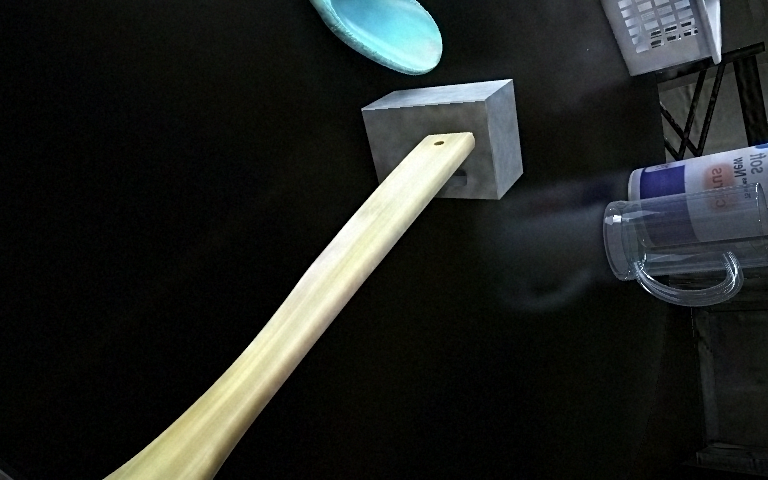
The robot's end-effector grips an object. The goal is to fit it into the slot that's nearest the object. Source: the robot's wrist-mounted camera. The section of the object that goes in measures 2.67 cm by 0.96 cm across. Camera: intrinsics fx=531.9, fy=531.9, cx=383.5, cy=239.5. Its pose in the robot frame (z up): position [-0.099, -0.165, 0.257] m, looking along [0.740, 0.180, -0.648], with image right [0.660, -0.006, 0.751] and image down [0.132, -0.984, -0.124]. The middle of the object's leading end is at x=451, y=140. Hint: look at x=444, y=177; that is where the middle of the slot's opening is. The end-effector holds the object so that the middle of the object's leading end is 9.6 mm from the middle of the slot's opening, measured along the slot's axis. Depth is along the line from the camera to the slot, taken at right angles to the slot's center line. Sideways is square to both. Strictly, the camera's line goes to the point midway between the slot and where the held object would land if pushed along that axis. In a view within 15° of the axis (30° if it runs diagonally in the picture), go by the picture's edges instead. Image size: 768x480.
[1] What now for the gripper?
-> Swing the object's back end 6.9 degrees up in the image, pivoting on its leading end. Move the object 12 mm down in the image and 24 mm farther from the camera. Then push it straight in.
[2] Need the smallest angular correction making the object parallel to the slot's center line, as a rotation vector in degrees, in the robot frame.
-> [1, -1, -7]
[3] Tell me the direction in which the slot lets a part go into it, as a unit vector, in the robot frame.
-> [0.81, 0.59, 0.00]
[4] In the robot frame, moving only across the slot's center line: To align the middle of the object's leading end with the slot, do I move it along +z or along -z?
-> -z
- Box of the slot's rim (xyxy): [420, 167, 468, 186]
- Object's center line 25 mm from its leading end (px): x=431, y=164
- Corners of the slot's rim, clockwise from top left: x=420, y=167, x=465, y=167, x=468, y=186, x=423, y=185
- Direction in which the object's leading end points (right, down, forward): [0.46, -0.57, 0.68]
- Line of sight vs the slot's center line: 36.1 degrees
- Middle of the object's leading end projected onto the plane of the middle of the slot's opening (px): x=459, y=133
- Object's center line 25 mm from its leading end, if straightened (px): x=427, y=159
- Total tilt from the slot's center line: 7.0 degrees
